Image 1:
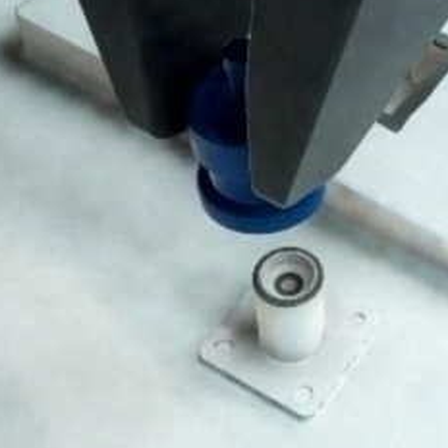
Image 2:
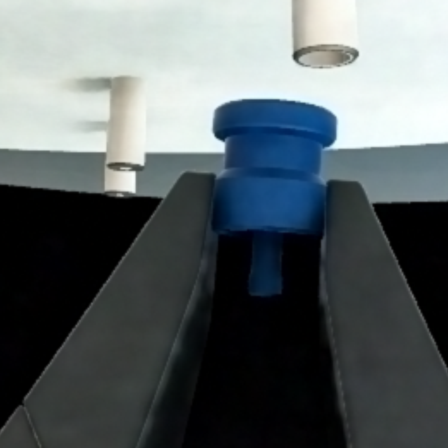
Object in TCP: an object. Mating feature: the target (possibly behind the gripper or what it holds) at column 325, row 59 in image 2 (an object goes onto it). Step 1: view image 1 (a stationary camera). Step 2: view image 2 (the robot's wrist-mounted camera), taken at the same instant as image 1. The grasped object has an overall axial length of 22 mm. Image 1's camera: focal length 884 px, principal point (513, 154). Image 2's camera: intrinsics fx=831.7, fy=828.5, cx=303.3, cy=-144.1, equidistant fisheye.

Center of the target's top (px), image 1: (288, 274)
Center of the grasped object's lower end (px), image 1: (264, 188)
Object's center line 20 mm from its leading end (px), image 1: (243, 62)
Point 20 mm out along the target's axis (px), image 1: (283, 172)
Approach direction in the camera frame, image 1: [-0.17, 0.63, 0.76]
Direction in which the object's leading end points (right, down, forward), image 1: [-0.10, 0.67, 0.74]
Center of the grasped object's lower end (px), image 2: (275, 113)
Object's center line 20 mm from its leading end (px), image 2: (265, 279)
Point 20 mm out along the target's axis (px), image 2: (332, 214)
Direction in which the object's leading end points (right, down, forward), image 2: [0.05, -0.85, 0.53]
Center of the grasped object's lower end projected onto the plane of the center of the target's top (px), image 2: (274, 50)
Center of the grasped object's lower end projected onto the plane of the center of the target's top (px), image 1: (267, 226)
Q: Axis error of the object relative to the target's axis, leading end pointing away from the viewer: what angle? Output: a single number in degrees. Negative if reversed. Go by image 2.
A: 0
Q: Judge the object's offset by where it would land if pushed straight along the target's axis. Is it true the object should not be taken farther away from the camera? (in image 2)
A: No
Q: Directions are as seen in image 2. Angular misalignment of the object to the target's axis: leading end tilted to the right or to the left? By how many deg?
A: Right, 4 degrees
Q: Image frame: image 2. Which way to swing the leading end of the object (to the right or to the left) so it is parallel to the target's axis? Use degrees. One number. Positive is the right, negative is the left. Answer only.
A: -4
